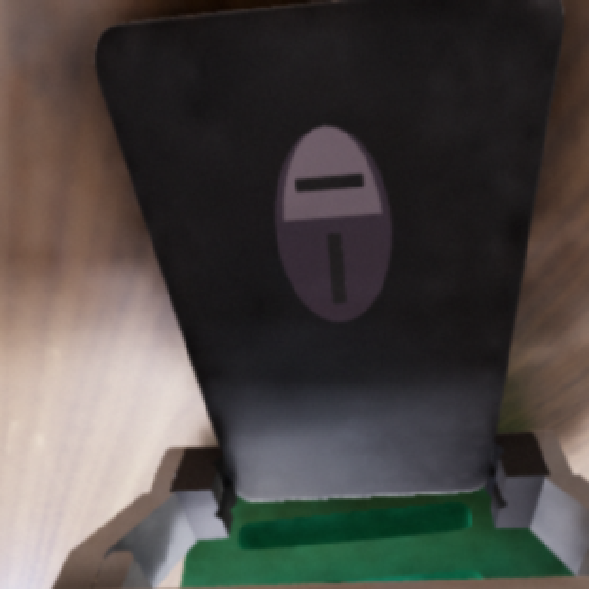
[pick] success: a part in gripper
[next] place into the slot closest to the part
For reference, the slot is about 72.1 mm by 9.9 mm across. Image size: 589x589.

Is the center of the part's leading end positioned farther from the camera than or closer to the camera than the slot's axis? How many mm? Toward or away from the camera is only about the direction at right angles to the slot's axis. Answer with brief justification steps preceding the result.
Leading end at (360, 493), slot at (351, 526)
Gap along the axis ≈ 22.7 mm
Pushed straight in, it lands at (369, 531)
Its miss has a component of 9.2 px closer to the camera
Scale that way ≈ 2.94 px/mm
Offset = 9.2 / 2.94 = 3.1 mm
Answer: Closer, 3.1 mm

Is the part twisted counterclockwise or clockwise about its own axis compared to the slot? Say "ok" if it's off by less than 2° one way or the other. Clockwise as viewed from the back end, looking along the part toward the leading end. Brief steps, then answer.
Across its leading end, its midline runs from (245, 499) to (478, 488)
Matched to the slot, that would run from (245, 501) to (478, 486)
So it's rolled about 1° clockwise
Answer: ok

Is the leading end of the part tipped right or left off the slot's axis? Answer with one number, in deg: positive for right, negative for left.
-6

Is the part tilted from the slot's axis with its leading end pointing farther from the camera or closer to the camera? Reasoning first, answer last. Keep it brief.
Leading end at (360, 493)
50 mm back along its center line: (346, 327)
If it were straight, that would be at (330, 359)
The difference has a component of 31.7 px farther from the camera
At about 3.52 px/mm, that's 31.7 / 3.52 = 9.0 mm
Its back end leans asin(9.0 / 50) = 10° that way, so its leading end points closer to the camera
Answer: Closer

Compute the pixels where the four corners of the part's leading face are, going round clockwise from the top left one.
(246, 493), (477, 482), (480, 494), (244, 504)
